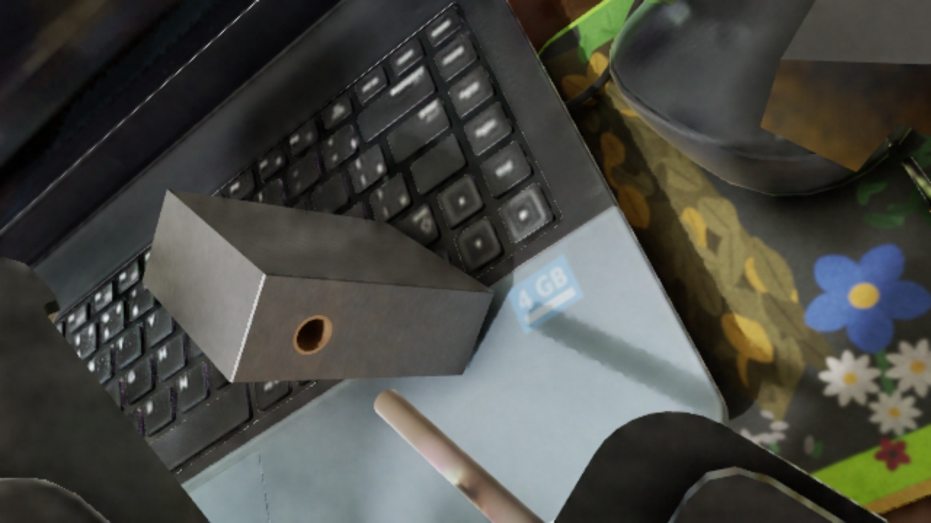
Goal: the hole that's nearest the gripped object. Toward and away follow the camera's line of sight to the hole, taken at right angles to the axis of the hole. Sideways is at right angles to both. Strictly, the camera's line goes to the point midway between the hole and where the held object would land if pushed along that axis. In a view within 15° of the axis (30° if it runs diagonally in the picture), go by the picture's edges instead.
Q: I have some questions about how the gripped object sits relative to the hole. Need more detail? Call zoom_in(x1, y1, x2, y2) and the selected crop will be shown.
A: zoom_in(260, 293, 490, 523)
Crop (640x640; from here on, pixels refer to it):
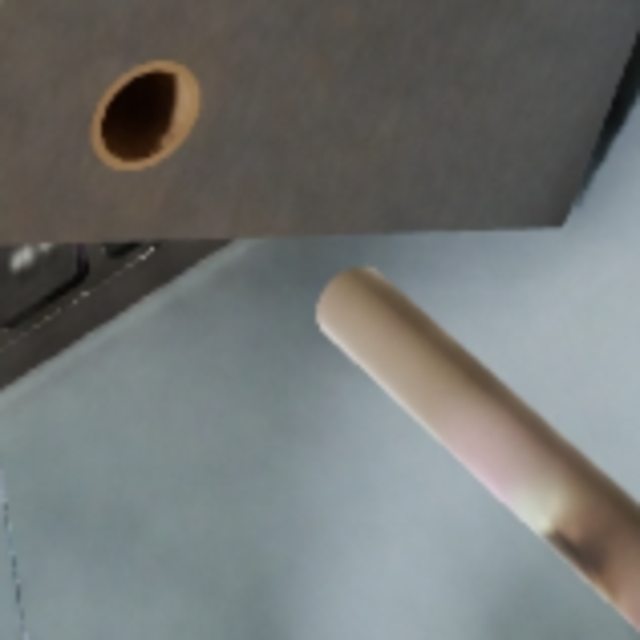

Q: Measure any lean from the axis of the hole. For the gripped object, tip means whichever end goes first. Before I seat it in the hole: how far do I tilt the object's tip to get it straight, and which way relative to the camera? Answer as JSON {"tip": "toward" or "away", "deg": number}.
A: {"tip": "toward", "deg": 5.0}

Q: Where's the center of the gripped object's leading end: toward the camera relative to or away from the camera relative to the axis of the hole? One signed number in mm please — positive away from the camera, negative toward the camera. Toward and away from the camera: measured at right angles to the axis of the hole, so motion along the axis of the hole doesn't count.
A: 8.7

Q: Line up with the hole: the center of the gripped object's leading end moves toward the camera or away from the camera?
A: toward
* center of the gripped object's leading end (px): (344, 295)
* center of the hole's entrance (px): (146, 116)
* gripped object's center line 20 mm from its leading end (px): (482, 421)
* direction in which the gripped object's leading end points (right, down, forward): [-0.59, -0.35, 0.72]
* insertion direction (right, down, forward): [-0.64, -0.40, 0.66]
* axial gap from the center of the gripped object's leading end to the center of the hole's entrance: 22.8 mm
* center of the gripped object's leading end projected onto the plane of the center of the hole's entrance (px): (199, 164)
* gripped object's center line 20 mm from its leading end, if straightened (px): (493, 430)
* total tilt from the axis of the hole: 5.0°
